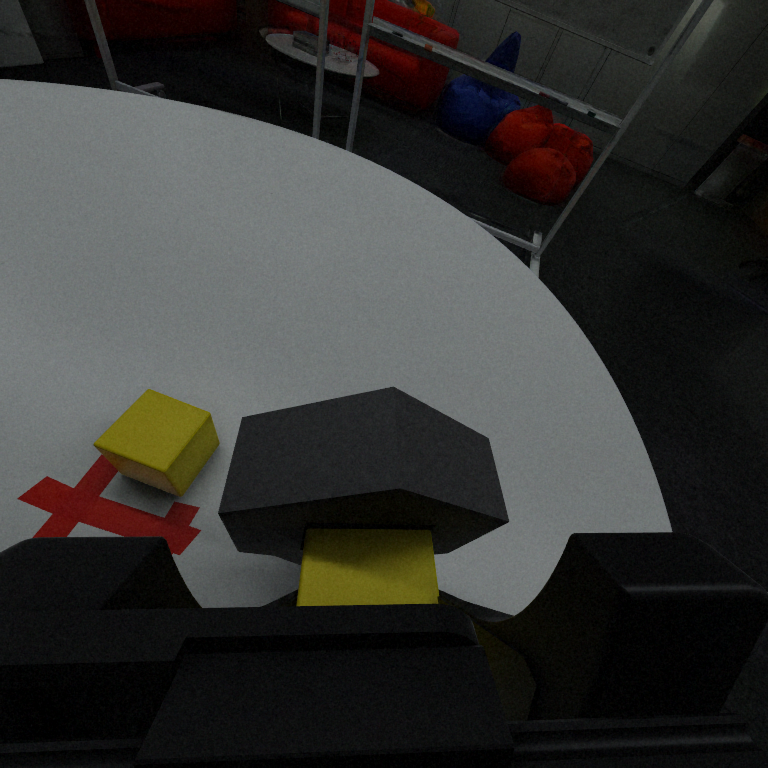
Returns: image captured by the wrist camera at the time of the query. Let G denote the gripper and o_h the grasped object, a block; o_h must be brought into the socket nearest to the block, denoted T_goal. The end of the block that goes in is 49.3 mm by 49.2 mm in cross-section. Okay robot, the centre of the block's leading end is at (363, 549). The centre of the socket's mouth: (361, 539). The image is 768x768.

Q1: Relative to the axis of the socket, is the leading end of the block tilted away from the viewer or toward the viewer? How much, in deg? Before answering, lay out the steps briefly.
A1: If it were straight, the block would be seen about 80° from end-on
It's seen about 72° from end-on
Its tail end leans 80 - 72 = 8° toward the viewer, so its leading end points away from the viewer
Final answer: 8° away

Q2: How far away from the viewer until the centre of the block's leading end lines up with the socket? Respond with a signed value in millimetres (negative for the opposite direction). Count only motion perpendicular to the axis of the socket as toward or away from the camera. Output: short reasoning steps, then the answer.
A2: Leading end at (363, 549), socket at (361, 539)
Gap along the axis ≈ 4.1 mm
Pushed straight in, it lands at (363, 539)
Its miss has a component of 0.3 px away from the viewer
Scale that way ≈ 0.51 px/mm
Offset = 0.3 / 0.51 = 0.6 mm
Final answer: -0.6

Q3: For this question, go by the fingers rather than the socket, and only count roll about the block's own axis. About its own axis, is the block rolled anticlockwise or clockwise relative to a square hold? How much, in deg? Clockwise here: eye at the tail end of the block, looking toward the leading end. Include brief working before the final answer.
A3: Across its leading end, its midline runs from (306, 548) to (417, 550)
Square in the fingers, that would run from (306, 550) to (418, 548)
So it's rolled about 6° clockwise
Final answer: 6° clockwise

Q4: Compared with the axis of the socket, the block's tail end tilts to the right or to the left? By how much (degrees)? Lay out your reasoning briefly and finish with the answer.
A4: Leading end at (363, 549)
20 mm back along its center line: (363, 602)
If it were straight, that would be at (363, 603)
The difference has a component of 0.1 px to the left
At about 2.49 px/mm, that's 0.1 / 2.49 = 0.0 mm
Its tail end leans asin(0.0 / 20) = 0° that way
Final answer: 0°

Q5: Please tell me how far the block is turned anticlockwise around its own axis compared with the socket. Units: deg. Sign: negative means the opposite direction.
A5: 5

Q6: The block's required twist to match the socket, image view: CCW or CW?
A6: CW

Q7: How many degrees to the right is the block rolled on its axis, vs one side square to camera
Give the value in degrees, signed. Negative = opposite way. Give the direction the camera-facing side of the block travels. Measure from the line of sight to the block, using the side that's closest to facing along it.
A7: 6
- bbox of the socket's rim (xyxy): [299, 522, 436, 551]
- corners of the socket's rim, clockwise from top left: (305, 522), (436, 525), (401, 551), (299, 550)
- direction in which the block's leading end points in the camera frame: [-0.04, -0.71, 0.70]
